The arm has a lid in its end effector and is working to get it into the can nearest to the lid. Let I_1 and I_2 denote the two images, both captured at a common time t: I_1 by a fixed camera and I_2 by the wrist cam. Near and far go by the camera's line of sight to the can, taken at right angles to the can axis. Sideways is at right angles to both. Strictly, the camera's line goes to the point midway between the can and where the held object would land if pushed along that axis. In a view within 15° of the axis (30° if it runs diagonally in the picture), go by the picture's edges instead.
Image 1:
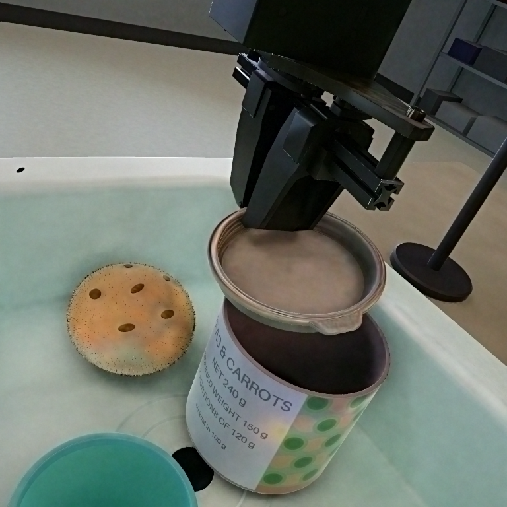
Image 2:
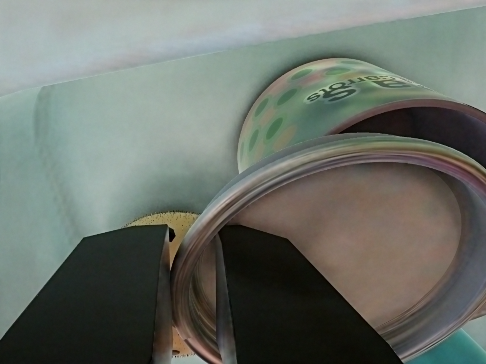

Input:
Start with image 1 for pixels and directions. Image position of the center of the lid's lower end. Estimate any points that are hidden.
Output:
[293, 272]
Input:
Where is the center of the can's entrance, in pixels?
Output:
[308, 325]
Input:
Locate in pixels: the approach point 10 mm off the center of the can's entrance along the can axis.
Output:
[318, 305]
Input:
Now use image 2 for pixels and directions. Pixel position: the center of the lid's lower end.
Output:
[330, 257]
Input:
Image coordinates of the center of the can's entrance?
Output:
[399, 234]
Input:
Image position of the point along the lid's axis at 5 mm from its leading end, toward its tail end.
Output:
[337, 275]
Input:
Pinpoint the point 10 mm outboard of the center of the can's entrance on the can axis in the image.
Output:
[420, 259]
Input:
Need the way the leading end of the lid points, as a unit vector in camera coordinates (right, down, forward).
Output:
[-0.12, -0.58, 0.80]
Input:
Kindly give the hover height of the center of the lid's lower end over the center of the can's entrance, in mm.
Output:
8.8 mm
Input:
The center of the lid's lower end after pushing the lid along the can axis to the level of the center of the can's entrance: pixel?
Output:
[318, 235]
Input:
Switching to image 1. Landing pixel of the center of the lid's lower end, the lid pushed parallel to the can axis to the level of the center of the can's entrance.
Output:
[285, 290]
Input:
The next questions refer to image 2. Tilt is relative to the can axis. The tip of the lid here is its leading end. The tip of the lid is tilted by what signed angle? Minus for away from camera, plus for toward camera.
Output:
+10.4°
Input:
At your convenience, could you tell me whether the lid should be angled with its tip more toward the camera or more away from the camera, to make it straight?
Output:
Away
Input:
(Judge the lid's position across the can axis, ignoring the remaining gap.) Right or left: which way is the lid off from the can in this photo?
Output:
It's off to the left.
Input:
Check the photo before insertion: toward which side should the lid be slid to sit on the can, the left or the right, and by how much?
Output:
The right, 14.8 mm
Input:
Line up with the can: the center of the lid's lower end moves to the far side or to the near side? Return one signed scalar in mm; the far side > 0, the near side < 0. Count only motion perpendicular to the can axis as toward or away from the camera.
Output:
11.9
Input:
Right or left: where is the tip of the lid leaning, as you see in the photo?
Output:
right
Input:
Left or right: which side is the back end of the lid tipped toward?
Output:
Left
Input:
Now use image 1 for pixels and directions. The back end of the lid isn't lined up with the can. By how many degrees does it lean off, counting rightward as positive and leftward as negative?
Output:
-7.7°
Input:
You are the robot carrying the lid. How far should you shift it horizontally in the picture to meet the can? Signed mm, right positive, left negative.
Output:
+13.1 mm
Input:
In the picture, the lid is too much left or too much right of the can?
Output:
Too much left
